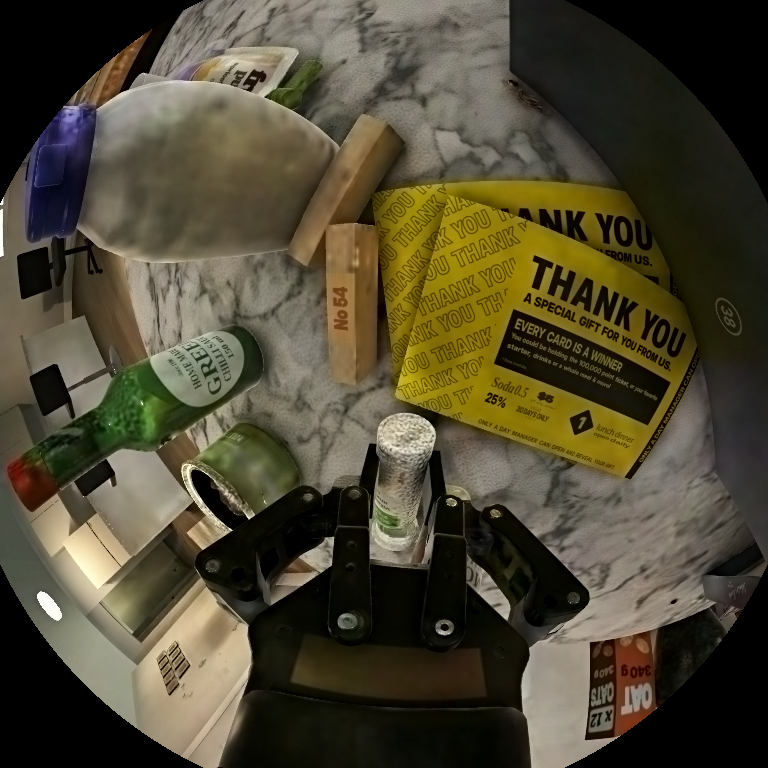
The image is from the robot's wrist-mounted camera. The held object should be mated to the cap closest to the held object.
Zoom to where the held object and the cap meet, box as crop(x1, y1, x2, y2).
crop(330, 400, 490, 560)
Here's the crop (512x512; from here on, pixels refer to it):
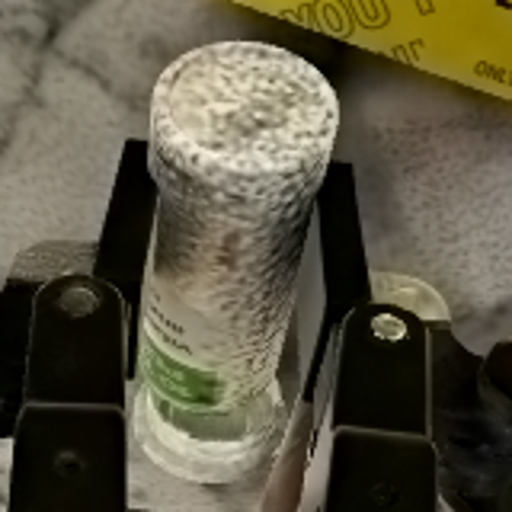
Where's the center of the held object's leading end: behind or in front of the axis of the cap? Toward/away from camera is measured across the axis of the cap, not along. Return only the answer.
behind
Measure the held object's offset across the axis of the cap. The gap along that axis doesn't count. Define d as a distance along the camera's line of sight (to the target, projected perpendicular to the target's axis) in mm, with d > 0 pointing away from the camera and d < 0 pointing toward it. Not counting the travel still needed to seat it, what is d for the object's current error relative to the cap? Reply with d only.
3
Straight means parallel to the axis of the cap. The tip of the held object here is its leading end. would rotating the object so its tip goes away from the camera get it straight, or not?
no
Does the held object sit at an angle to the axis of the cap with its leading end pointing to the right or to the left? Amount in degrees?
0 degrees
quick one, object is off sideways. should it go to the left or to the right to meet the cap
to the right
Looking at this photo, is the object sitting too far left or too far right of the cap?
It's sitting too far left.
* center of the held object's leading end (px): (205, 370)
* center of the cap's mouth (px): (215, 390)
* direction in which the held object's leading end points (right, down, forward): [-0.05, 0.82, 0.58]
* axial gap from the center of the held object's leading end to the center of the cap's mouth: 3 mm
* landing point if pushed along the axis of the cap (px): (204, 379)
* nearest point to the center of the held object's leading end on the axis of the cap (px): (216, 381)
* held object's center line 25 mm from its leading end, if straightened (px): (219, 292)
